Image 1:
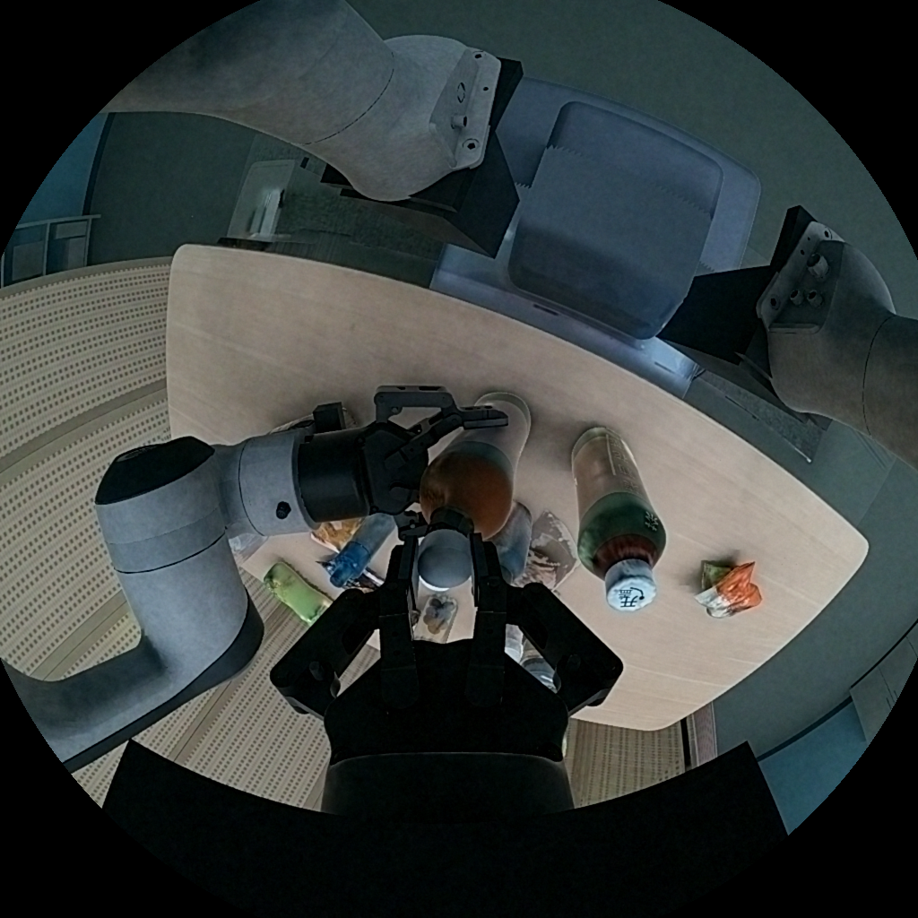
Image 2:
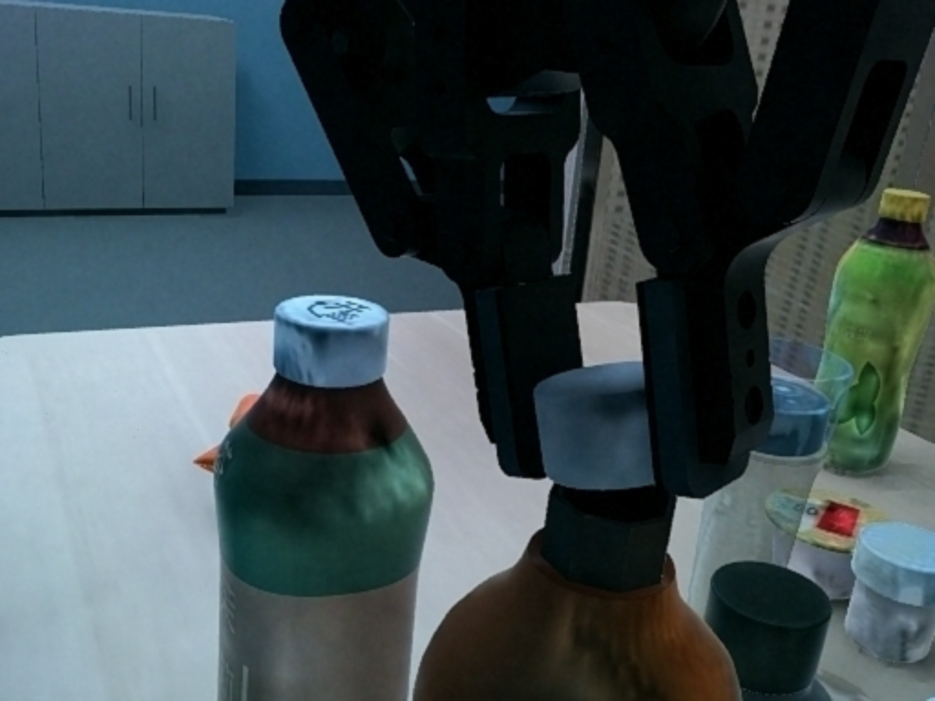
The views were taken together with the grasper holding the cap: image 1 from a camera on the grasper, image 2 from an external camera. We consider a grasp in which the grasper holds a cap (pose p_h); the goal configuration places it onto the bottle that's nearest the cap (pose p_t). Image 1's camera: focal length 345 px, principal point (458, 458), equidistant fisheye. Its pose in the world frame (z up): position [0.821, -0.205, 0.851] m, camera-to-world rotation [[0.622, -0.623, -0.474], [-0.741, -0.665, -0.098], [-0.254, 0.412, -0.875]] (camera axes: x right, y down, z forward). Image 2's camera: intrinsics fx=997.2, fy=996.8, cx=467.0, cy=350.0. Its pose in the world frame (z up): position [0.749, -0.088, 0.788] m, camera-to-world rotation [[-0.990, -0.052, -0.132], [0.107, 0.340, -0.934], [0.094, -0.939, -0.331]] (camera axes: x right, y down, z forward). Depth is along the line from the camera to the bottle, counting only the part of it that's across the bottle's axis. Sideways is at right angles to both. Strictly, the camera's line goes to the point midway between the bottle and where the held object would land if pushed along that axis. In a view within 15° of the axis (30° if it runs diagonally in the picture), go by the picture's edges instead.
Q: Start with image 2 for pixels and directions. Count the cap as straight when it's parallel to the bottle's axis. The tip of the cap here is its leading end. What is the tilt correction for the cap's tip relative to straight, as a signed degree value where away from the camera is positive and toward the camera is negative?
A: +7.0°
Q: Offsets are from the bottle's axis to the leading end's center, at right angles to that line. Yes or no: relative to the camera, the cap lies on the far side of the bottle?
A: Yes
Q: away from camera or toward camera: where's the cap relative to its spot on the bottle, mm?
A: away from camera, 4.4 mm
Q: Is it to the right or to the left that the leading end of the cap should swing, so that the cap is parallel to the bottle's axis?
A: left
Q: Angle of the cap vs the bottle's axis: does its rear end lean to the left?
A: yes
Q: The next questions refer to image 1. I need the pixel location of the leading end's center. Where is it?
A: (445, 549)
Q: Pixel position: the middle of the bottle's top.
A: (444, 539)
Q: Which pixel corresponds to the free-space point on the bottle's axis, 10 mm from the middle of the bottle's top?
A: (438, 550)
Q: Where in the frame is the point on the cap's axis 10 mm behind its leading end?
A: (445, 560)
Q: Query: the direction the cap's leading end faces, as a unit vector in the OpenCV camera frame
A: [-0.04, -0.39, 0.92]
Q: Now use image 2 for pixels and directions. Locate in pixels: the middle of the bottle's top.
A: (613, 494)
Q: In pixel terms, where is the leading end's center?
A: (623, 465)
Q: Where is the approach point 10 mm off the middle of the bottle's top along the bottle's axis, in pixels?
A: (621, 445)
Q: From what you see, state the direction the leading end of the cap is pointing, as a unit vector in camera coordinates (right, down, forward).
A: [0.15, 0.98, 0.16]
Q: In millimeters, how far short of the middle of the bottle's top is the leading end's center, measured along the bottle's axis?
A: 4.1 mm
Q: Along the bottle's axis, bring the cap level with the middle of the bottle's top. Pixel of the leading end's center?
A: (620, 484)
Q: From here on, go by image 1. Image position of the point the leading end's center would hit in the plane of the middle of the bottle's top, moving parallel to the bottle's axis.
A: (447, 545)
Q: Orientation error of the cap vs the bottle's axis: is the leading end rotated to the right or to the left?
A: left
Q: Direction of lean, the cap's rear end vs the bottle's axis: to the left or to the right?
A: right
